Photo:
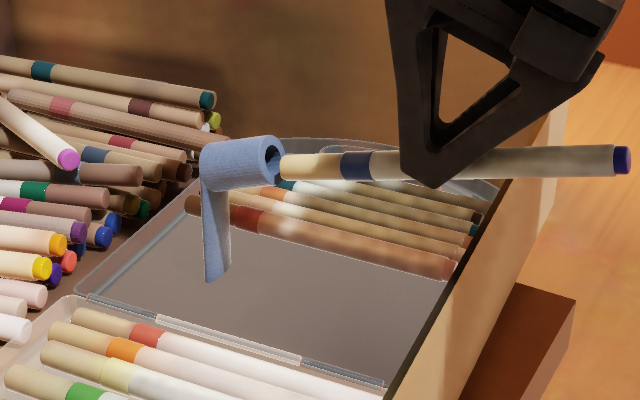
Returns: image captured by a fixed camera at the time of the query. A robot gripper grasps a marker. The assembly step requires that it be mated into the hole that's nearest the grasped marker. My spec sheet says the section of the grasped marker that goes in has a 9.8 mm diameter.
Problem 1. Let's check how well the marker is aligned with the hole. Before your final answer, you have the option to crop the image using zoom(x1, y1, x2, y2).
zoom(240, 80, 370, 210)
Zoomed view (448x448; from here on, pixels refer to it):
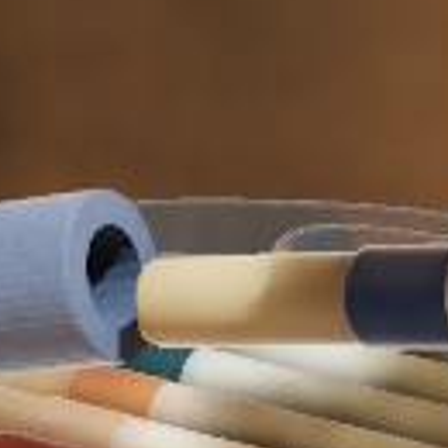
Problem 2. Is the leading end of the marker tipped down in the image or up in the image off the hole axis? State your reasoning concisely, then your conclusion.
Leading end at (153, 302)
30 mm back along its center line: (398, 297)
If it were straight, that would be at (395, 273)
The difference has a component of 23.6 px down in the image
At about 9.49 px/mm, that's 23.6 / 9.49 = 2.5 mm
Its tail end leans asin(2.5 / 30) = 5° that way, so its leading end points up in the image
Answer: up
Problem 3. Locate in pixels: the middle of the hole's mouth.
(114, 275)
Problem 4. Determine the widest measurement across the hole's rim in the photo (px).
104
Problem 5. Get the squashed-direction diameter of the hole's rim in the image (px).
55
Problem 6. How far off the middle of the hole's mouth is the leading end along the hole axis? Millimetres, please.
4.4 mm
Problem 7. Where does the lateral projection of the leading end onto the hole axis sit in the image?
(148, 271)
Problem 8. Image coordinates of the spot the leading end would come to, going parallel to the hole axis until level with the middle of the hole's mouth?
(120, 306)
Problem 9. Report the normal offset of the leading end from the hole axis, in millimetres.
3.5
